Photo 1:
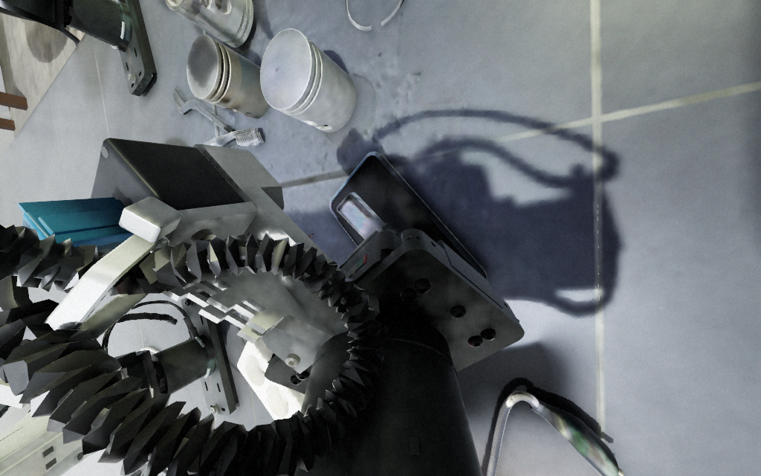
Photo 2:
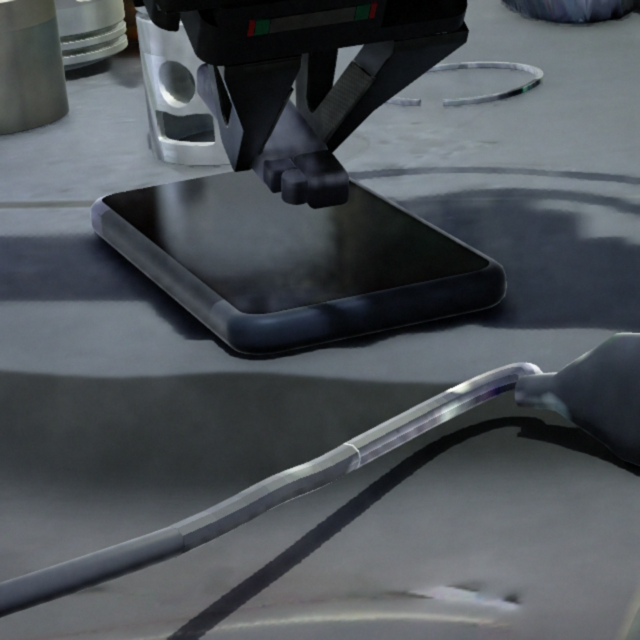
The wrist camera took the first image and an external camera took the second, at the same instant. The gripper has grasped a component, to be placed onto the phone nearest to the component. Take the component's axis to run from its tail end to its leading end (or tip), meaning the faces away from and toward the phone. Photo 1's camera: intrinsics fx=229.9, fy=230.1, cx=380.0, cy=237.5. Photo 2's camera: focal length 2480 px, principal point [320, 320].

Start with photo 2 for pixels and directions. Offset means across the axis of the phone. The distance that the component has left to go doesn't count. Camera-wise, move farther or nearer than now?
Nearer
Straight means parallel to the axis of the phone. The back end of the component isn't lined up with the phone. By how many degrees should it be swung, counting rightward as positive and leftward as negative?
-5°
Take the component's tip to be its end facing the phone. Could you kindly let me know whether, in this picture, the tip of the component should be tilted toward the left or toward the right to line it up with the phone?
The tip should be tilted toward the right.
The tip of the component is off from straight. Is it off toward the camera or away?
away
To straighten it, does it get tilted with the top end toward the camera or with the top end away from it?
Top away
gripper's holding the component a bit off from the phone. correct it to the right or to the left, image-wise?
to the right
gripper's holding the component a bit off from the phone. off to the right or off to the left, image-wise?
to the left
